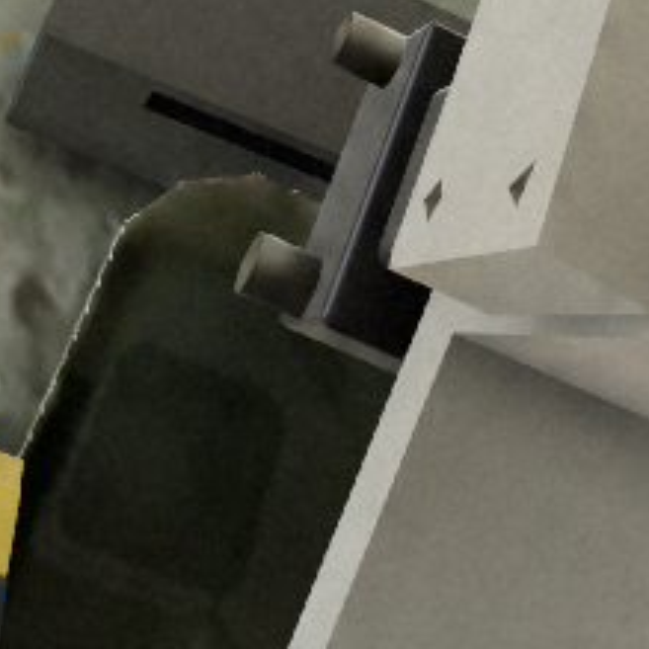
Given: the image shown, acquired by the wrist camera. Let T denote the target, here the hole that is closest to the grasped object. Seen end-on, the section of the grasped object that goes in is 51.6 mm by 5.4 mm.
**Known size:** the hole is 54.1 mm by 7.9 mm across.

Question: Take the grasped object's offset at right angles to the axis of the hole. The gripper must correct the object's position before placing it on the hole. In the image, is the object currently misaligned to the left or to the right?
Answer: To the right
